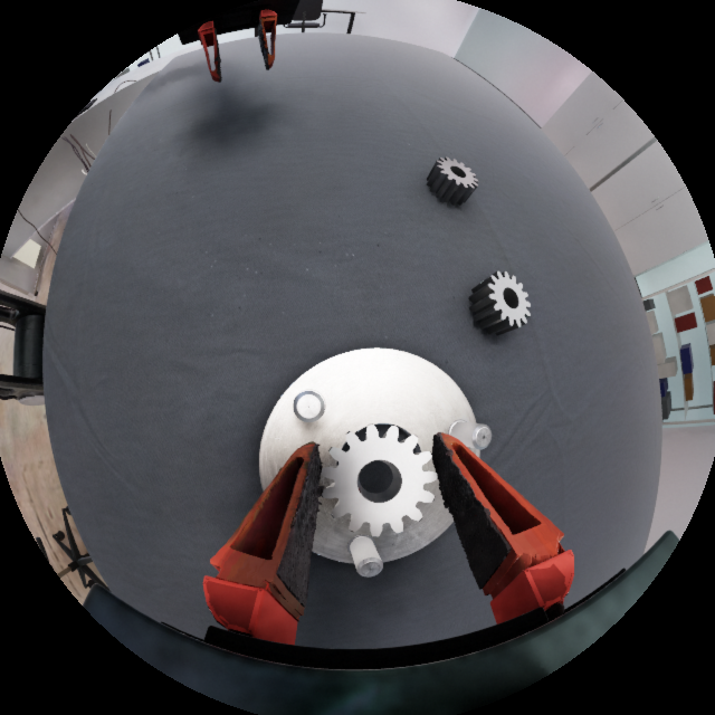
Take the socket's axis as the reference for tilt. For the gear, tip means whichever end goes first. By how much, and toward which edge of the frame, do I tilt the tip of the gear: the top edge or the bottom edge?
13.5° toward the top edge
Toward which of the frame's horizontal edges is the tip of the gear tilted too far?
Toward the bottom edge
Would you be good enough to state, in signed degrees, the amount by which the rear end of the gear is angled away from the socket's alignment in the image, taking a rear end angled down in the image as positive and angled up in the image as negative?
-13.5°
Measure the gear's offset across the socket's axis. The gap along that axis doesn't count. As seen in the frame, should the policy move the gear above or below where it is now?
Below
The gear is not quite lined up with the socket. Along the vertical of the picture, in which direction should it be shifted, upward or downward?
Downward
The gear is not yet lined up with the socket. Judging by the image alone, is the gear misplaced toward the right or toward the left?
Toward the left
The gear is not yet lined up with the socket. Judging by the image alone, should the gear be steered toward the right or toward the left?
Toward the right
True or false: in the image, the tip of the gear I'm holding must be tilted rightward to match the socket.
False
